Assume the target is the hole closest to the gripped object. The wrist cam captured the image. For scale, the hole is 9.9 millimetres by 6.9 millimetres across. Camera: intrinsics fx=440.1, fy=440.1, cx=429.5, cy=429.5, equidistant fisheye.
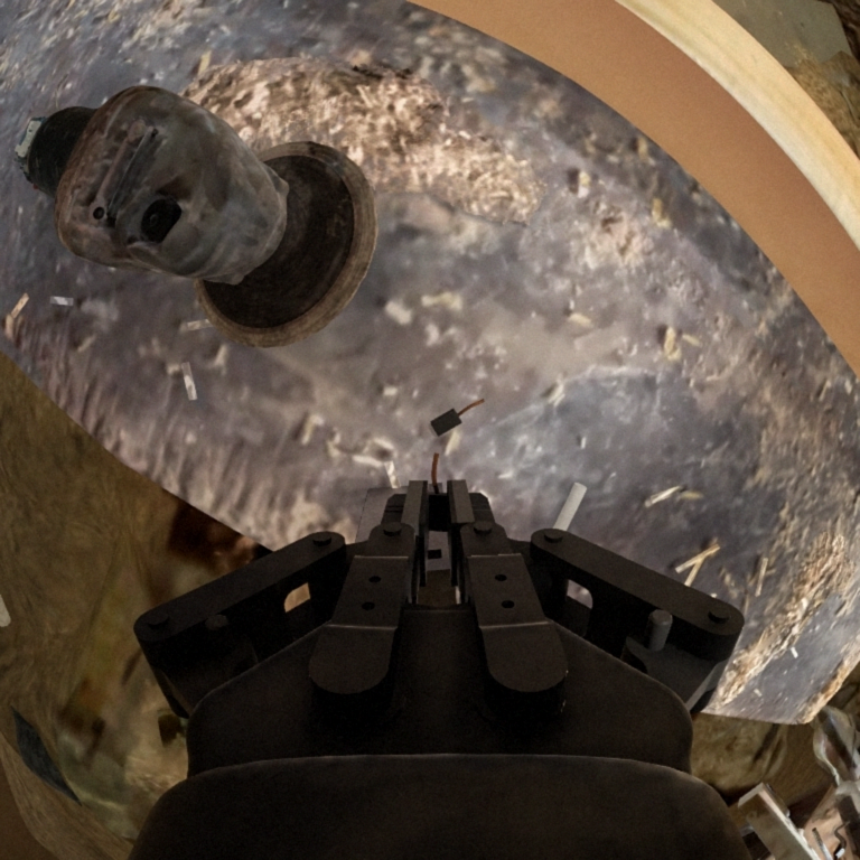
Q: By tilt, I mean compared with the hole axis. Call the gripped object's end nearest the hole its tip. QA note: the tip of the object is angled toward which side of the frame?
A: Left

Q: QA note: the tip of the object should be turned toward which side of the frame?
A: Right

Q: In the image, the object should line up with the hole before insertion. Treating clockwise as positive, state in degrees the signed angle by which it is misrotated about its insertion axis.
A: +14°

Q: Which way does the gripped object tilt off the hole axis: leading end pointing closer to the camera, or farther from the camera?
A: Closer

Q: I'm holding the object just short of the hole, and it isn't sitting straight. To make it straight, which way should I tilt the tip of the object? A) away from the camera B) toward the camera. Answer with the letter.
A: A

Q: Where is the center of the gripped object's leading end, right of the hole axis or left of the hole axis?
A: Right

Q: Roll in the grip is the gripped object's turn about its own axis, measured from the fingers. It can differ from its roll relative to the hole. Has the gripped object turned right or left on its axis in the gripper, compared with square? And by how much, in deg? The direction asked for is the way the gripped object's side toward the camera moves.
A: 12° left

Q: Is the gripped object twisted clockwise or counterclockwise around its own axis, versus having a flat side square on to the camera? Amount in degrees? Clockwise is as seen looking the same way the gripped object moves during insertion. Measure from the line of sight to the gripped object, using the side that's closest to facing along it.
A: 12° clockwise
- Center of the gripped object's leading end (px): (437, 529)
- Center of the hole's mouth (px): (428, 554)
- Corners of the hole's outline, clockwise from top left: (416, 551), (441, 548), (442, 558), (416, 560)
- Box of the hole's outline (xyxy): [416, 548, 442, 560]
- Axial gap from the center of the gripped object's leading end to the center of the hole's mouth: 10.8 mm
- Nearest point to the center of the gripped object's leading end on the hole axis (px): (426, 530)
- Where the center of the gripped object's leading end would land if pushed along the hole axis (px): (440, 553)
